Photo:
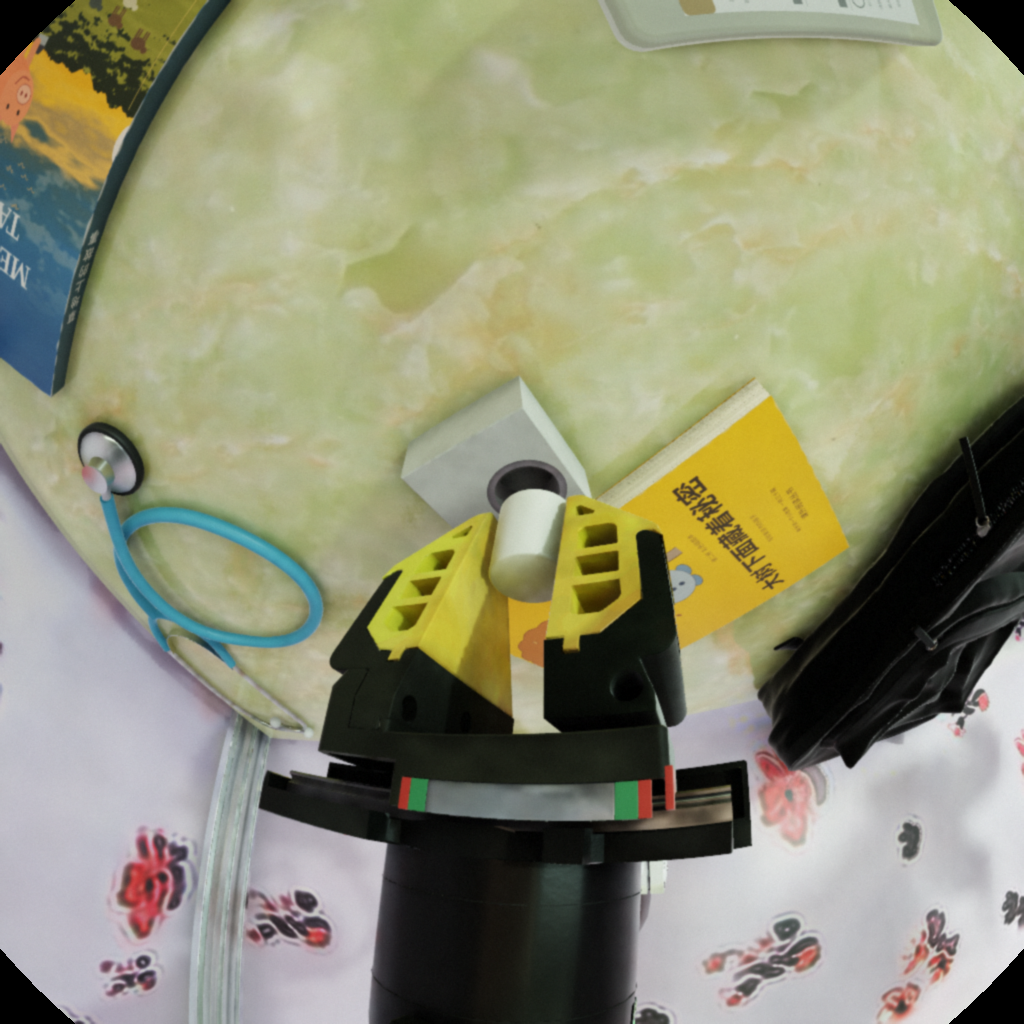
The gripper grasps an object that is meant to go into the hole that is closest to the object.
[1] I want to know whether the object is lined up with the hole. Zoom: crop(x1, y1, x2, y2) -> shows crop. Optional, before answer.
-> crop(410, 350, 700, 640)
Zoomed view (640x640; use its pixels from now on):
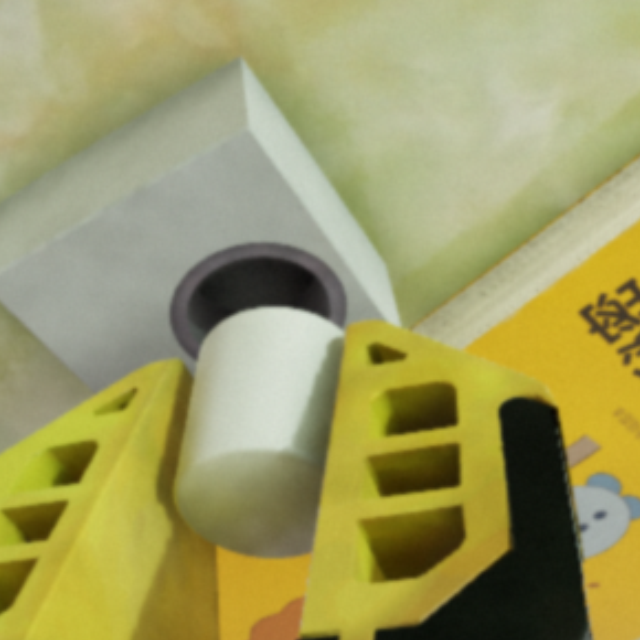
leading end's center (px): (279, 369)
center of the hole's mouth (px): (258, 314)
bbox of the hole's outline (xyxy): [187, 257, 330, 366]
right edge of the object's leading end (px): (361, 369)
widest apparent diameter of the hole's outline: 144 px
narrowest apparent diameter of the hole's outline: 109 px
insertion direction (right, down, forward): [-0.04, -0.68, 0.73]
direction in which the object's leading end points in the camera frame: [0.11, -0.69, 0.72]
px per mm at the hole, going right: 5.6
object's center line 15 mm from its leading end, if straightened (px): (288, 445)
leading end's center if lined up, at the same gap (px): (270, 437)
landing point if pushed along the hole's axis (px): (265, 247)

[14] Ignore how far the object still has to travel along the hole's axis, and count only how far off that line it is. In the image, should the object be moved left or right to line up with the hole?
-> Left

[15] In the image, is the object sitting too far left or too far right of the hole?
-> Right

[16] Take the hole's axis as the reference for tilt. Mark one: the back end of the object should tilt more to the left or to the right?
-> right

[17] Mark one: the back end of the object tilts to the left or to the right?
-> left

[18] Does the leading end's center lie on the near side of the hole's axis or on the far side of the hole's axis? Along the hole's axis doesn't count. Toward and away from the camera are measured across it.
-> near side

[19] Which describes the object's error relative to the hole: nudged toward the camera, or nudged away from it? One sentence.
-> It's nudged toward the camera.
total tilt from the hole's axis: 9 degrees
